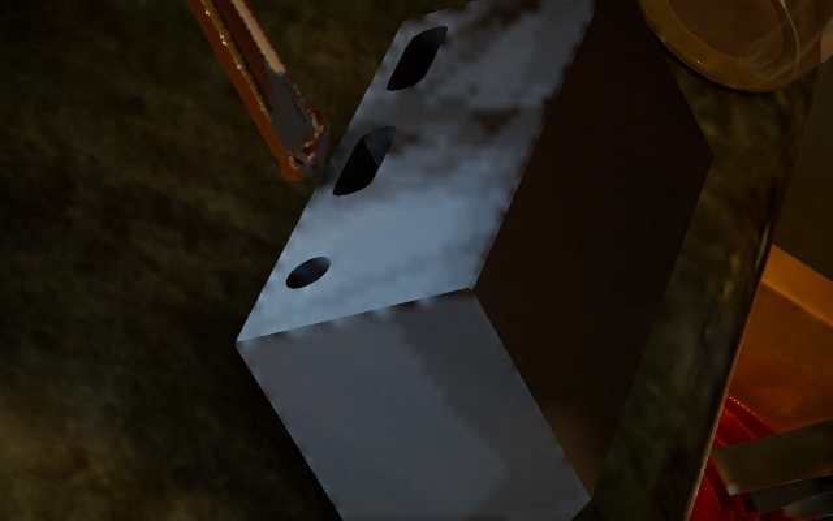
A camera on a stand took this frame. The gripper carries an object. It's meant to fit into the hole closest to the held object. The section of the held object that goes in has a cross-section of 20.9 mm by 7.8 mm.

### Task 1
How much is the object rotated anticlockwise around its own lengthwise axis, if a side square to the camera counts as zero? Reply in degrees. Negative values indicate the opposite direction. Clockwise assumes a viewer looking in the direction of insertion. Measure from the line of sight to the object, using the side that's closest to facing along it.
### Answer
-21

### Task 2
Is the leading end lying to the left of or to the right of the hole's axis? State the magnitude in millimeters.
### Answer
left, 9 mm

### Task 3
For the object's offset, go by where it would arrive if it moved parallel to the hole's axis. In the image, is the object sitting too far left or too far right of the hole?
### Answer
Left

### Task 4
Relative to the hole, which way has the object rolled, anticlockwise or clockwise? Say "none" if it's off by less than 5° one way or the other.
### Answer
anticlockwise

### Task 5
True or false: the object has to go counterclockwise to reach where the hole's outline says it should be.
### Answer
False.

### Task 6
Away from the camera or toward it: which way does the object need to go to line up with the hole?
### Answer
toward

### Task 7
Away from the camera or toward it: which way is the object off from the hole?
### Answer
away

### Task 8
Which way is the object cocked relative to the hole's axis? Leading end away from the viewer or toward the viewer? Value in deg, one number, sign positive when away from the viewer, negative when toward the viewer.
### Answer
-1
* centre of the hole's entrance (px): [365, 160]
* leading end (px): [313, 160]
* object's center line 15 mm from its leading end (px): [277, 98]
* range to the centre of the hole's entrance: 58.1 cm
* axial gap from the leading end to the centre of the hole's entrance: 2 mm
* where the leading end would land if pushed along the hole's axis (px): [317, 168]
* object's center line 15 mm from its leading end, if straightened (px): [277, 99]
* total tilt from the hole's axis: 1°
